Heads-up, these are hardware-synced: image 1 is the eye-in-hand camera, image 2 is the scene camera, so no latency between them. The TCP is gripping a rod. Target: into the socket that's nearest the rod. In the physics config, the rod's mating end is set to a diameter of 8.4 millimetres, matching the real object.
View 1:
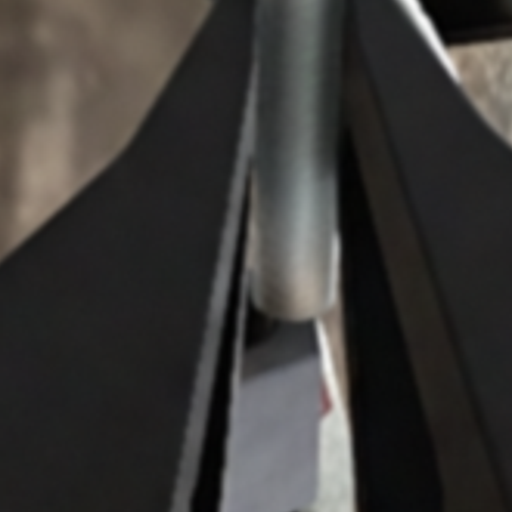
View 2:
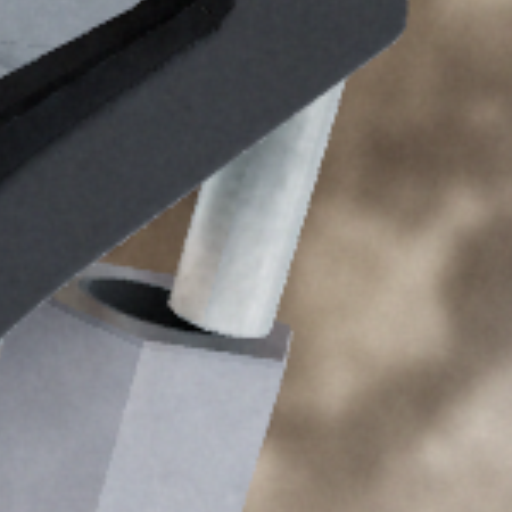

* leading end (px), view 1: (292, 303)
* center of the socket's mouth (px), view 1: (208, 318)
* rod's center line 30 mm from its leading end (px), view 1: (303, 52)
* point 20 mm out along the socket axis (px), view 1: (207, 158)
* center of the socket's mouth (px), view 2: (161, 305)
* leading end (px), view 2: (216, 326)
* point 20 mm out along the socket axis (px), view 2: (227, 69)
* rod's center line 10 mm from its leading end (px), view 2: (251, 206)
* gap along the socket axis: 1.4 mm
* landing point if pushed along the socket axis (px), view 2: (211, 342)
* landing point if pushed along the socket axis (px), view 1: (292, 313)

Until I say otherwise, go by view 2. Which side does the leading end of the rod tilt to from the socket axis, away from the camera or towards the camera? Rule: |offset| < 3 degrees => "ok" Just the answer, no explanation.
ok

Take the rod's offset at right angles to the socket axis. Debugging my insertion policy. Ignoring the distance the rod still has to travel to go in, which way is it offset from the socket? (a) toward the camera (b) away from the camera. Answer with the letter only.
a

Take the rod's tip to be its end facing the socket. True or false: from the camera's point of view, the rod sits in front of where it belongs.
True

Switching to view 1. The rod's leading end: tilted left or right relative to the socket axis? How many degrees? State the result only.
left, 1 degree

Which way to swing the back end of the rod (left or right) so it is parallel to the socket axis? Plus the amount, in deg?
left, 1 degree
